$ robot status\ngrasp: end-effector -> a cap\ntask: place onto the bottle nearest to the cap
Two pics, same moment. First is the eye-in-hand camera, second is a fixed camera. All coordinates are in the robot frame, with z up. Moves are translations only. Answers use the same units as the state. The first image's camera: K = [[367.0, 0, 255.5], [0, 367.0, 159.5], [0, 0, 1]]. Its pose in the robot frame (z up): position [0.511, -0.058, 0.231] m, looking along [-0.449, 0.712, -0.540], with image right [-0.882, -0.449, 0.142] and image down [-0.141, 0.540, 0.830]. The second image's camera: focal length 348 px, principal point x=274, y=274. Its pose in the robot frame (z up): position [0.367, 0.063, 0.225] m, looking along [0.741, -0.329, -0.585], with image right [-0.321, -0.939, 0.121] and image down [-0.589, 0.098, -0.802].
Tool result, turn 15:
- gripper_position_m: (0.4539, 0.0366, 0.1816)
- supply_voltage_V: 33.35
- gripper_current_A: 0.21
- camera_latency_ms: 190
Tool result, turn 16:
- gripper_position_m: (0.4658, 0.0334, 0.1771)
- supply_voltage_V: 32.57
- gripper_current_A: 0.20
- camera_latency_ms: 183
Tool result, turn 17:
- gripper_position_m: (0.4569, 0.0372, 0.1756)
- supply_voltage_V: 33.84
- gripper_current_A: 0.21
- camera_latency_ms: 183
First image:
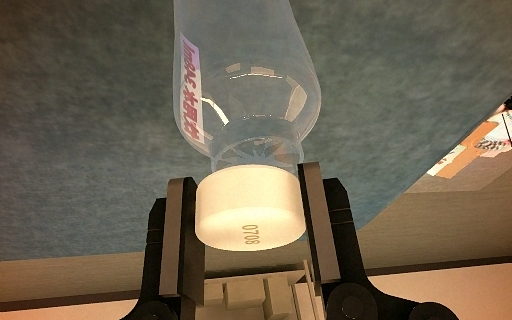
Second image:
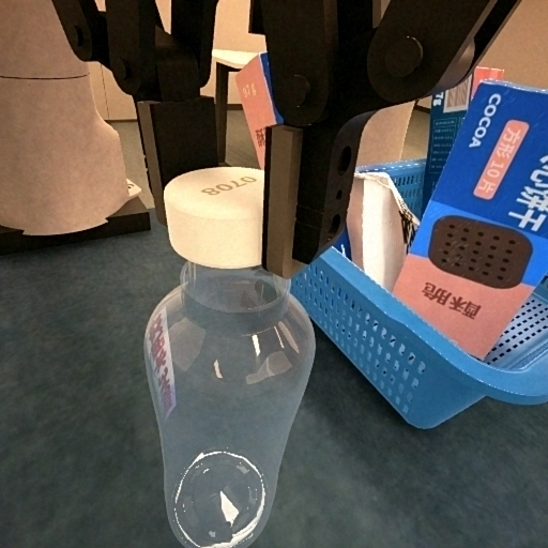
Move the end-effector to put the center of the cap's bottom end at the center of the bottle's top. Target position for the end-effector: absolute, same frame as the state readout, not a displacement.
(0.4520, 0.0363, 0.1729)
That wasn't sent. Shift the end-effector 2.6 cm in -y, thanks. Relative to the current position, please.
(0.0000, -0.0260, 0.0000)
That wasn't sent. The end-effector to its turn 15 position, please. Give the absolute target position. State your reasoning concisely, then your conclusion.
Now at (0.4569, 0.0372, 0.1756)
Move by (-0.0030, -0.0006, 0.0060)
x: 0.4569 - 0.0030 = 0.4539
y: 0.0372 - 0.0006 = 0.0366
z: 0.1756 + 0.0060 = 0.1816
Answer: (0.4539, 0.0366, 0.1816)
